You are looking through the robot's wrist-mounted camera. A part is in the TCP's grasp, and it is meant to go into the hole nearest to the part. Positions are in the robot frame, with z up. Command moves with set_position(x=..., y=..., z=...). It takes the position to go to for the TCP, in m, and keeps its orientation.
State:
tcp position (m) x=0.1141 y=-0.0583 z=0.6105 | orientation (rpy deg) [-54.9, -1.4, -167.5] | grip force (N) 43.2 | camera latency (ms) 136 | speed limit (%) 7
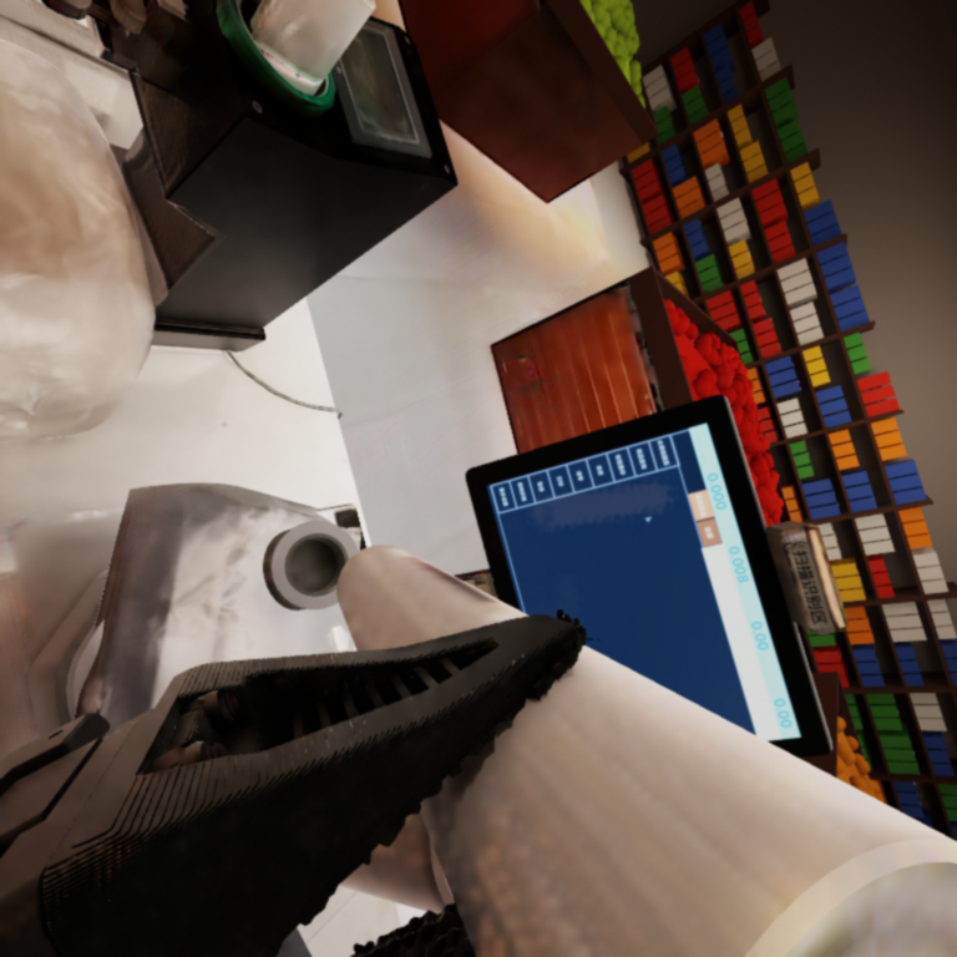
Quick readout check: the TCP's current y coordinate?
-0.0583
